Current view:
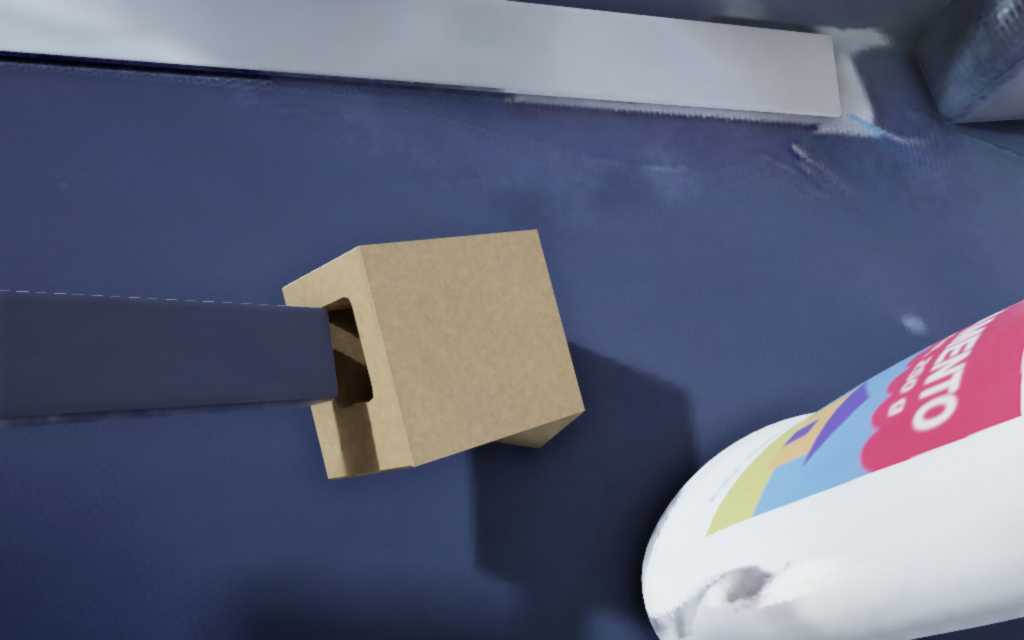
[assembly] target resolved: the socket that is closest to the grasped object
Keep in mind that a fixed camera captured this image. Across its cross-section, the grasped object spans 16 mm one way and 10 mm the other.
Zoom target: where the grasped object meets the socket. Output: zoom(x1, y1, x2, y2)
zoom(0, 100, 540, 640)
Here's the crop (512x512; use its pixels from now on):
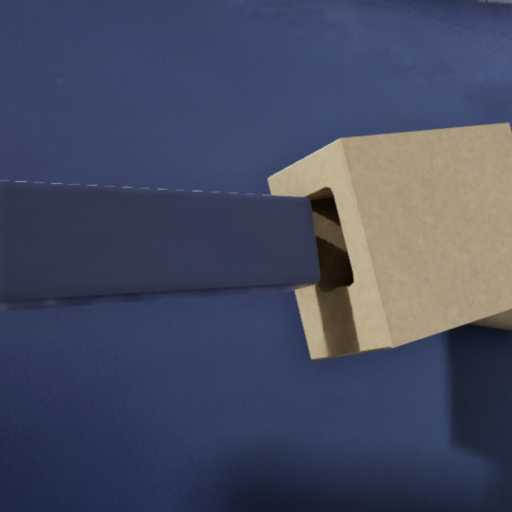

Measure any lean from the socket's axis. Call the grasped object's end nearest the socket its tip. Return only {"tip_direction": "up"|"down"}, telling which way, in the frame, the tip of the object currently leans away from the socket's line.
{"tip_direction": "down"}

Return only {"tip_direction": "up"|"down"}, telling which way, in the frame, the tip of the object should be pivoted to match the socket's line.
{"tip_direction": "up"}

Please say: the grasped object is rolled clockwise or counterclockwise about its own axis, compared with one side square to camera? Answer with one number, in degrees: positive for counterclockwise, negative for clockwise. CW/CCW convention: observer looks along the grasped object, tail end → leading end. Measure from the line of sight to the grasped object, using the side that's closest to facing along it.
11

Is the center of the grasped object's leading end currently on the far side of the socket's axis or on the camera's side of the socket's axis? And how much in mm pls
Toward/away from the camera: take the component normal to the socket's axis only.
Far side, 0.3 mm

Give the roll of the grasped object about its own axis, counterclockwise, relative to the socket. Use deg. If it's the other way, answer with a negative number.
-1

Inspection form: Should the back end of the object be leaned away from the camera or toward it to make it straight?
The back end should be leaned 11° away from the camera.

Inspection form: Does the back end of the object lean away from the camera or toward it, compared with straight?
The back end leans 11° toward the camera.
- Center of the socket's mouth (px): (325, 240)
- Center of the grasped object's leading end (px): (299, 244)
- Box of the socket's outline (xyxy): [297, 184, 355, 294]
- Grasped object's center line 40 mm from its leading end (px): (73, 246)
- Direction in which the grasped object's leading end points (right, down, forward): [0.59, 0.03, 0.80]
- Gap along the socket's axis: 5.2 mm
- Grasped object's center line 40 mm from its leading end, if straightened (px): (58, 291)
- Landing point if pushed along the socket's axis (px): (324, 239)
